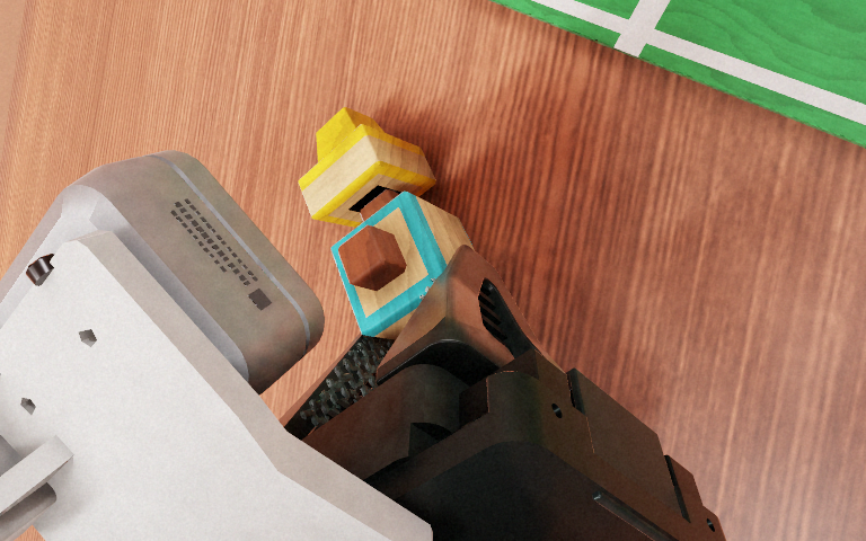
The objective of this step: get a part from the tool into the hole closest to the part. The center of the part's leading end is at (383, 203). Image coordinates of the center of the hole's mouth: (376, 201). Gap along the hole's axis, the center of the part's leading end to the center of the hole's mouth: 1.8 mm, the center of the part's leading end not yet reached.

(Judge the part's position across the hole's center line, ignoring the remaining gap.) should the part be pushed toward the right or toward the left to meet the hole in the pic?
toward the left

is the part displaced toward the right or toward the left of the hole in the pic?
toward the right

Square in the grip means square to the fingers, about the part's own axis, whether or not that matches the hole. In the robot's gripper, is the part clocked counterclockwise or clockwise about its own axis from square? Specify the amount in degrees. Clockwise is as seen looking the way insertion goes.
Clockwise, 6°

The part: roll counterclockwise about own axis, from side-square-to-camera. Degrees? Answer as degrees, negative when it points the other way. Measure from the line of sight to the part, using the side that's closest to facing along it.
26

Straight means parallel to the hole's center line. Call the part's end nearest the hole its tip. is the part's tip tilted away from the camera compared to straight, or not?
yes

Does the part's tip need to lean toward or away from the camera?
It needs to lean toward the camera.

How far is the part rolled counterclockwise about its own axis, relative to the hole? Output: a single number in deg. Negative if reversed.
-5

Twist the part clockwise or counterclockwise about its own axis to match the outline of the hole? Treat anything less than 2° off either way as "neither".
Counterclockwise
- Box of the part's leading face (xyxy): [355, 185, 410, 220]
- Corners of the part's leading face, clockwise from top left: (355, 209), (386, 185), (410, 197), (380, 220)
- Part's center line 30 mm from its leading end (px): (416, 280)
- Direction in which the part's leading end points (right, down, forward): [-0.37, -0.83, 0.42]
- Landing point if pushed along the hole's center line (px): (381, 198)
